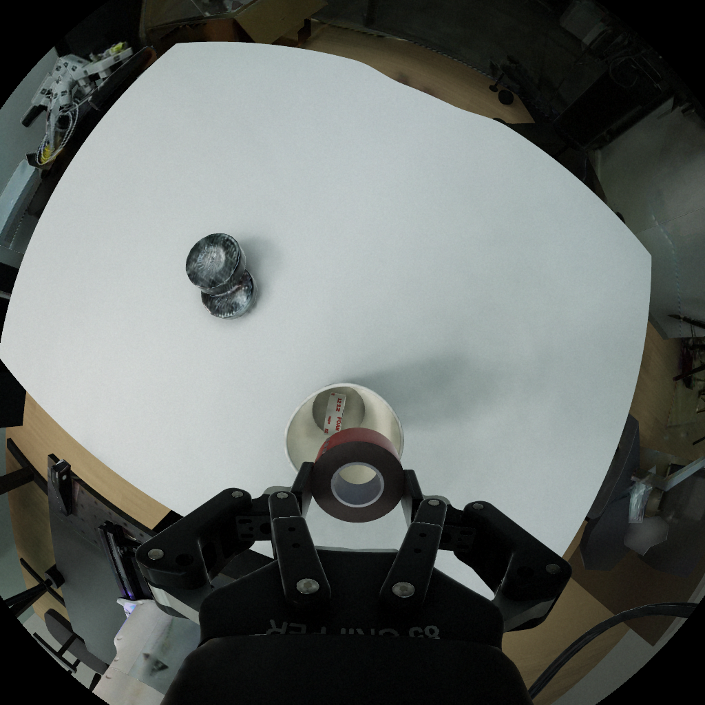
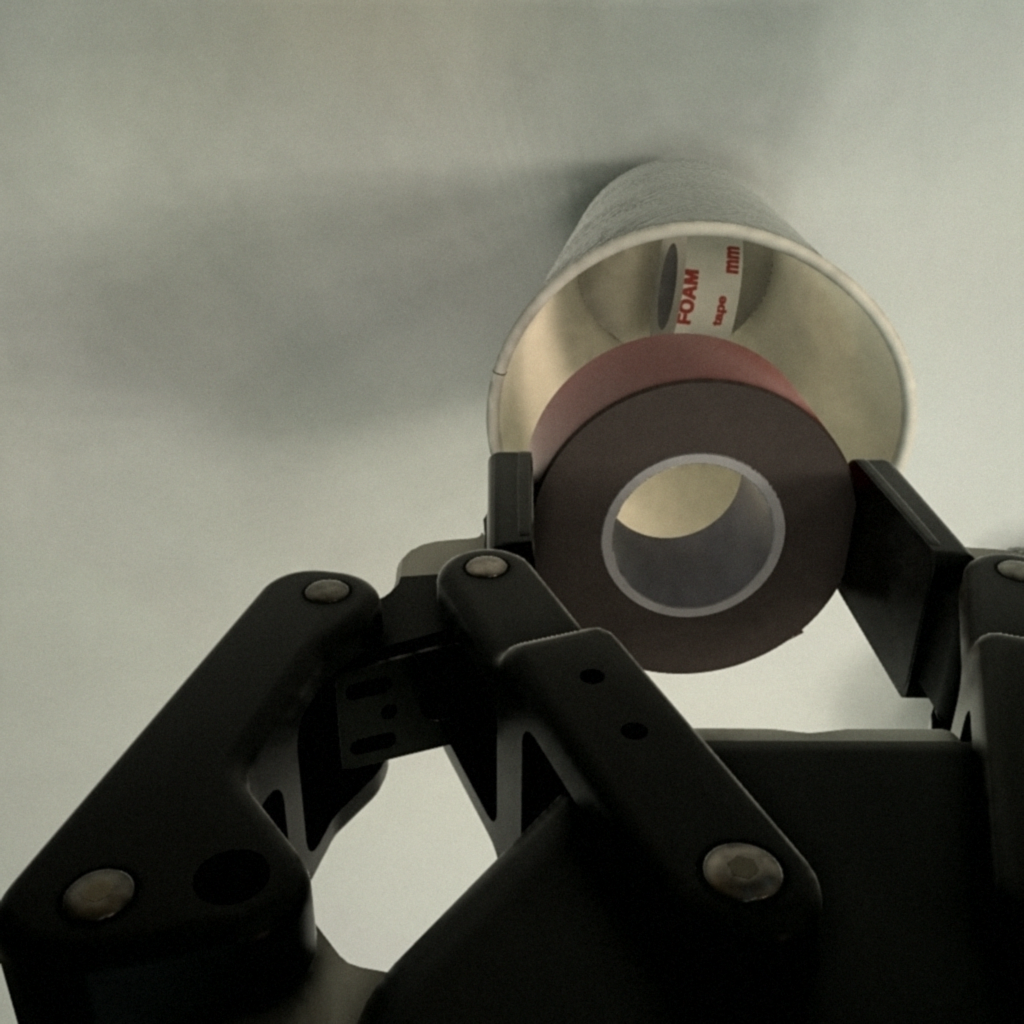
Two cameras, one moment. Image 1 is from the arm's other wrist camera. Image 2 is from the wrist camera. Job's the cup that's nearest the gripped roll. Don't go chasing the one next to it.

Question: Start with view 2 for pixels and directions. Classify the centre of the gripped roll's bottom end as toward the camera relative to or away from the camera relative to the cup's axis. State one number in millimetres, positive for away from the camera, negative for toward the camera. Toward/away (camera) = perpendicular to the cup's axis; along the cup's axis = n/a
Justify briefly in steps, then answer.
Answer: View 2: leading end at (671, 475), cup at (696, 431)
View 1: leading end at (357, 466), cup at (344, 443)
Let g be the gap along the axis, d the offset away from view 2's camera, and s the offset to the right in view 2
s ≈ -5.5 mm
In view 2 it looks 7.3 mm out along the axis: 0.42 g + 0.91 d + 0.03 s = 7.3
In view 1 it looks 16.0 mm out along the axis: 0.3 g - 0.95 d - 0.04 s = 16.0
Solving: g = 31.9 mm, d = -6.5 mm
Final answer: -6.5
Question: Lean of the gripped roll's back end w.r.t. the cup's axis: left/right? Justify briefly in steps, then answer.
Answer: Leading end at (671, 475)
20 mm back along its center line: (689, 524)
If it were straight, that would be at (676, 530)
The difference has a component of 13.5 px right
At about 6.15 px/mm, that's 13.5 / 6.15 = 2.2 mm
Its back end leans asin(2.2 / 20) = 6° that way, so its leading end points left
Final answer: right
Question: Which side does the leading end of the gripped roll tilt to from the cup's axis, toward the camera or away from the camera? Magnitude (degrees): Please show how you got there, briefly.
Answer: Leading end at (671, 475)
20 mm back along its center line: (689, 524)
If it were straight, that would be at (676, 530)
The difference has a component of 4.6 px toward the camera
At about 5.28 px/mm, that's 4.6 / 5.28 = 0.9 mm
Its back end leans asin(0.9 / 20) = 3° that way, so its leading end points away from the camera
Final answer: away, 3 deg
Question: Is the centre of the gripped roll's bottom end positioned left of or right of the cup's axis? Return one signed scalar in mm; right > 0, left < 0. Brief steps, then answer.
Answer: Leading end at (671, 475), cup at (696, 431)
Gap along the axis ≈ 31.9 mm
Pushed straight in, it lands at (666, 406)
Its miss has a component of 26.9 px left
Scale that way ≈ 4.87 px/mm
Offset = 26.9 / 4.87 = 5.5 mm
Final answer: -5.5
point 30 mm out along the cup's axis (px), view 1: (347, 457)
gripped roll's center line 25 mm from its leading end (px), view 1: (357, 484)
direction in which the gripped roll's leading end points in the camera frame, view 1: [0.02, -0.05, 1.00]
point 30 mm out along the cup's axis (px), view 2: (705, 499)
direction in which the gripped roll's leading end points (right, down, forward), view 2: [0.00, -0.43, 0.90]
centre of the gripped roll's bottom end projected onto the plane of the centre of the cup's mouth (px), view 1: (353, 450)
